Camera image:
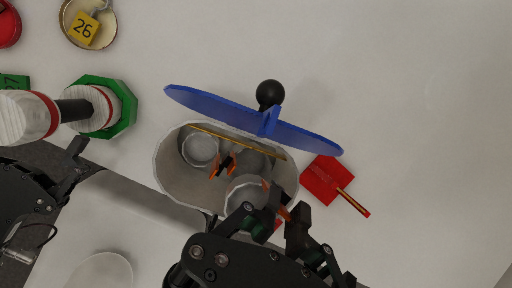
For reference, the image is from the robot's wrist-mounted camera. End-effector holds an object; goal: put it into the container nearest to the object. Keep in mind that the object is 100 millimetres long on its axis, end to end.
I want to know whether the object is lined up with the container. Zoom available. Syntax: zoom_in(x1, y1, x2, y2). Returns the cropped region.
zoom_in(130, 58, 360, 288)
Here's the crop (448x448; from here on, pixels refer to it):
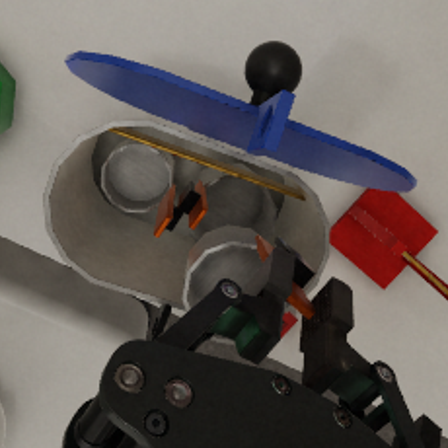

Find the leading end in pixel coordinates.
[231, 270]

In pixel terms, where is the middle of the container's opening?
[232, 218]

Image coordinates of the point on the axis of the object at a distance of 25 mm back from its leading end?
[234, 285]

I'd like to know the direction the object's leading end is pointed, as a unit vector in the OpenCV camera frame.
[-0.08, -0.08, 0.99]

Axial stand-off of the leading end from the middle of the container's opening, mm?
Can't tell exactly at this size: probably 69 to 103 mm. A closer look would settle it.

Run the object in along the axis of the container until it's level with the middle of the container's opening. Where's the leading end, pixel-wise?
[221, 224]

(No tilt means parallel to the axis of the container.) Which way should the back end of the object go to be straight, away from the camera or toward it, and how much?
Away from the camera, 7.4 degrees.

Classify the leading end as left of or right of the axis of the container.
Left

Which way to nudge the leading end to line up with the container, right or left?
Right

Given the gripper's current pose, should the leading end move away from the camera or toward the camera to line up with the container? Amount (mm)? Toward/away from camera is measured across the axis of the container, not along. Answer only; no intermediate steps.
Toward, 1.9 mm
